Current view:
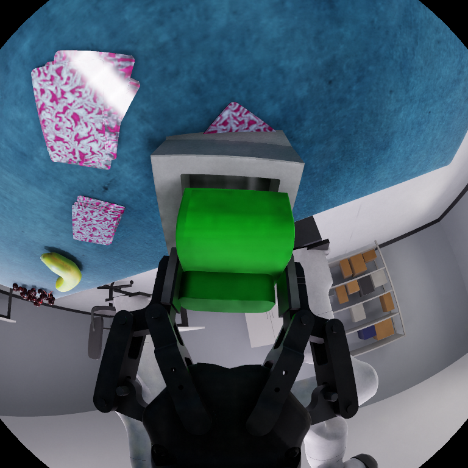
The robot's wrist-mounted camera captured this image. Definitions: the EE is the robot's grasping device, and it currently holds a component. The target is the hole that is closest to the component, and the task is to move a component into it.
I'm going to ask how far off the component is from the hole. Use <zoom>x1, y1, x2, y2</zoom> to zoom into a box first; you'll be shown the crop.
<zoom>130, 120, 330, 320</zoom>
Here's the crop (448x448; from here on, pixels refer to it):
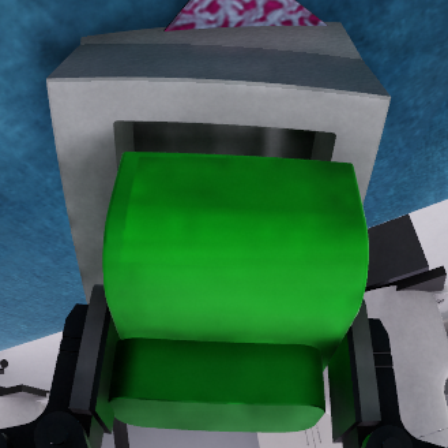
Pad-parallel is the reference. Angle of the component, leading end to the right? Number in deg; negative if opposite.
-0.4
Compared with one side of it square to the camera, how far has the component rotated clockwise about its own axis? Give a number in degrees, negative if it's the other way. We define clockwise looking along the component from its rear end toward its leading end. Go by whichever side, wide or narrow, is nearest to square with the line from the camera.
+2.2
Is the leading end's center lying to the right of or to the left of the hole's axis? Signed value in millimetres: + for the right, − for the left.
+4.2
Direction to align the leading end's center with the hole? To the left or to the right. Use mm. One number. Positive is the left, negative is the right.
+4.2
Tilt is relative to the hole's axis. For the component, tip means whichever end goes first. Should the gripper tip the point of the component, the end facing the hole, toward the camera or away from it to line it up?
Away from it
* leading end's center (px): x=232, y=231
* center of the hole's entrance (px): x=219, y=217
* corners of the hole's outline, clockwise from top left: x=113, y=120, x=336, y=133, x=301, y=292, x=129, y=284
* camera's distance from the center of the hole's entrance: 14.8 cm
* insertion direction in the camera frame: [0.00, -0.67, 0.74]
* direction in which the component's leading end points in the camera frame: [0.02, -0.81, 0.59]
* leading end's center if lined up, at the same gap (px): x=219, y=232
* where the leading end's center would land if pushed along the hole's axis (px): x=232, y=216
